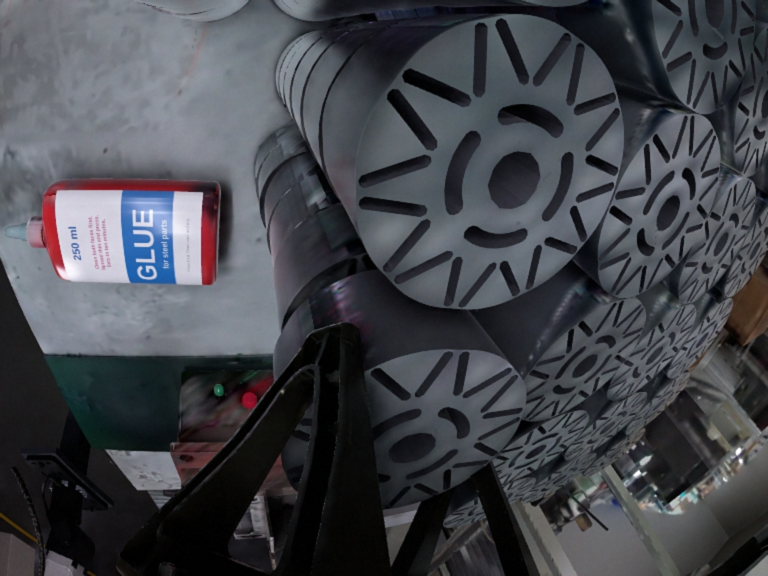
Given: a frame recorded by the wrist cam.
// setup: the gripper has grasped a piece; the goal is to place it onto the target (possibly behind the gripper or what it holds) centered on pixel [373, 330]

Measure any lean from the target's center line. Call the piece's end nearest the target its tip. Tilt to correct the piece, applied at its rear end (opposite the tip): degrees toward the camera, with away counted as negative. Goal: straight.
-7°

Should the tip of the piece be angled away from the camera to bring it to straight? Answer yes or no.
no

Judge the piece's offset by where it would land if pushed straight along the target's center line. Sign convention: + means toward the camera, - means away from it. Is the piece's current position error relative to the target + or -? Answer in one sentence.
The error is +.

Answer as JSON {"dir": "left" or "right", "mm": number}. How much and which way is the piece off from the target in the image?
{"dir": "left", "mm": 3.2}

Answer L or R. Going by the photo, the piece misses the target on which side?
L
